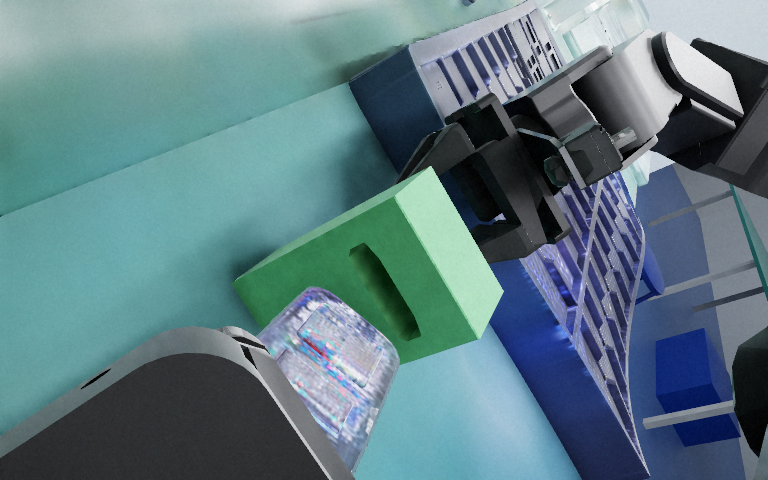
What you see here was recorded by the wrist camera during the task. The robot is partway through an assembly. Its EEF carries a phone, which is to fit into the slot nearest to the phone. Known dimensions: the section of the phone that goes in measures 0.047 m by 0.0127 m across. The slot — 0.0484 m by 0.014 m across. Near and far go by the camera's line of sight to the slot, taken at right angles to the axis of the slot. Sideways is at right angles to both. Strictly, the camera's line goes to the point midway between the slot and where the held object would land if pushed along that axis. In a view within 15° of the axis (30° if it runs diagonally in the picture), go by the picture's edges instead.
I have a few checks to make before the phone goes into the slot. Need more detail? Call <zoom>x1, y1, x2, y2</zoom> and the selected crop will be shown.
<zoom>190, 160, 490, 460</zoom>
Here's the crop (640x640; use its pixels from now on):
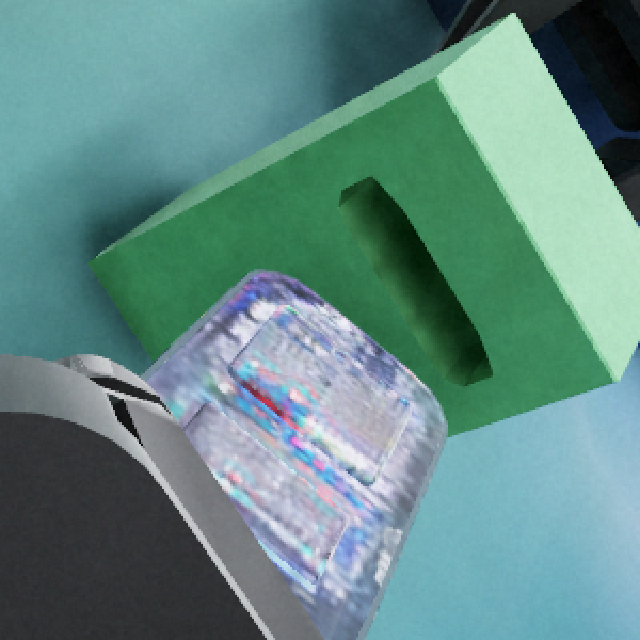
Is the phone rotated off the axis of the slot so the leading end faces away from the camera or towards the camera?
Away
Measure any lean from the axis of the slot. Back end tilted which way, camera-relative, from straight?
Toward the camera.
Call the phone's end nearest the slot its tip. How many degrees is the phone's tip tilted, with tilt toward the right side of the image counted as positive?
-4°
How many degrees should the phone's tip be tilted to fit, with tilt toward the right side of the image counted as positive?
4°
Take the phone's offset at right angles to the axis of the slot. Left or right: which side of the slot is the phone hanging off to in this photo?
left
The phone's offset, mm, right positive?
-2 mm
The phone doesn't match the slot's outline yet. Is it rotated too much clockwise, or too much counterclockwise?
It's rotated too much counterclockwise.
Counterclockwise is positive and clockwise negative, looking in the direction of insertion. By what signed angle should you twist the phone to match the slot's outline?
-21°
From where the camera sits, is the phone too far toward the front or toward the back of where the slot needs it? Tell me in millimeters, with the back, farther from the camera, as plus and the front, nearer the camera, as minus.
+2 mm
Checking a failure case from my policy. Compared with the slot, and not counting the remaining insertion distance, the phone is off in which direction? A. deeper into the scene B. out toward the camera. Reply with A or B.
A
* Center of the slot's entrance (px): [415, 284]
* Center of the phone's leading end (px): [351, 345]
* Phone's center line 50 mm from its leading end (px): [255, 486]
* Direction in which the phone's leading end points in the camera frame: [0.24, -0.30, 0.92]
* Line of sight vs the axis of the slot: 37°
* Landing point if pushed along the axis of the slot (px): [403, 285]
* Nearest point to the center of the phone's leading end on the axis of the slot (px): [363, 344]
